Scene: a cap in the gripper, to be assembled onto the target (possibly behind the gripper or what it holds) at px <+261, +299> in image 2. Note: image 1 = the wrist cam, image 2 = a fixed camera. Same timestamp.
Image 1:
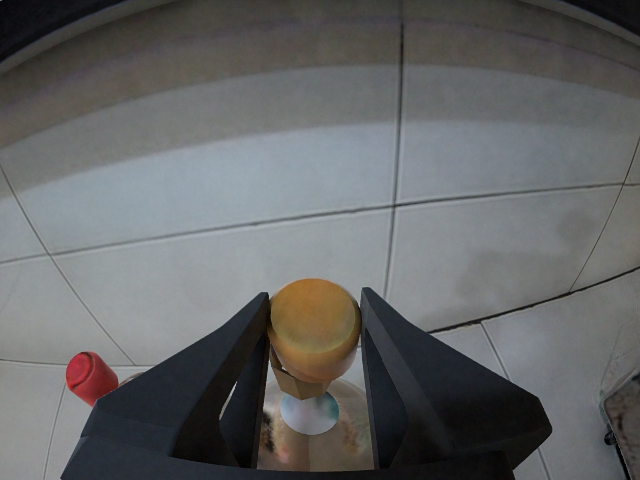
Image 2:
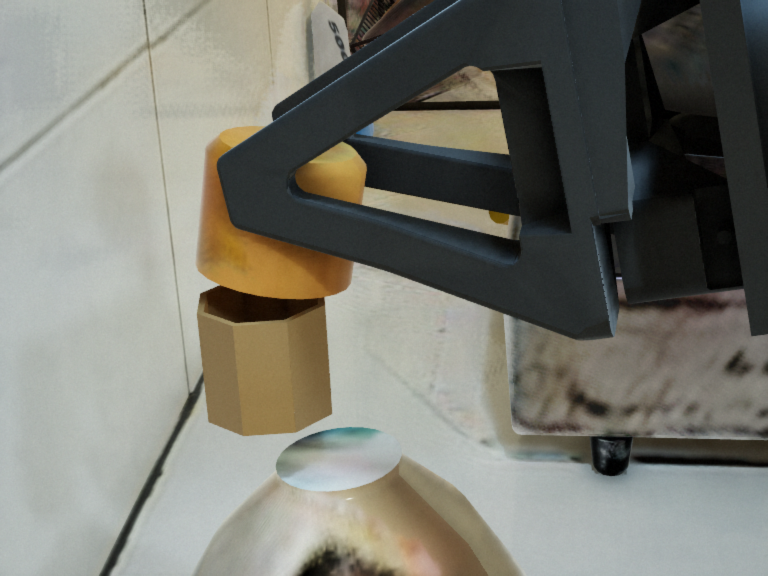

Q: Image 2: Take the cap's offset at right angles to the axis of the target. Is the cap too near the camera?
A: No
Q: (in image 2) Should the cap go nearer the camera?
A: Yes
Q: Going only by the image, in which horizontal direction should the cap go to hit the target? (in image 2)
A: Leftward
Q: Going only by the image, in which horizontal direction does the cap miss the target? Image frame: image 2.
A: Rightward
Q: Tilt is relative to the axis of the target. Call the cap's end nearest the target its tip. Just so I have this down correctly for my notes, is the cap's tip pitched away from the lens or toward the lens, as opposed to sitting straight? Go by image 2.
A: Toward
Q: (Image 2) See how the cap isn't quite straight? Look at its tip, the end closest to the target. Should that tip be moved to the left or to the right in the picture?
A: Right
